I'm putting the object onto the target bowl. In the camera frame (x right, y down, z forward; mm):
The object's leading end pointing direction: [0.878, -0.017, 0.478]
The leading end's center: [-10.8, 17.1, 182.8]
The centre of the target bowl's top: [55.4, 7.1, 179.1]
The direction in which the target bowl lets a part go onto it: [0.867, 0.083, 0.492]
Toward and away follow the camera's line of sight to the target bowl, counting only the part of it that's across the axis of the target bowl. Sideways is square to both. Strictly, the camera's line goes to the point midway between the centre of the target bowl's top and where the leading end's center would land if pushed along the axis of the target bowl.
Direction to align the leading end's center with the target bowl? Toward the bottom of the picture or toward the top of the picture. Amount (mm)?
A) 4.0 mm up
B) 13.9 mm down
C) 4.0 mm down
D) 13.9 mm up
D

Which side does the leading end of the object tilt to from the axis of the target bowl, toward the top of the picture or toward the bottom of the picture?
Up

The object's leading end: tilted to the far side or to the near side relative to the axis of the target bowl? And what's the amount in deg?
1 degree to the near side

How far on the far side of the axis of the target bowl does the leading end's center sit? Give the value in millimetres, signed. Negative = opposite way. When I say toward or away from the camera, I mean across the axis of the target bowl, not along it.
36.2
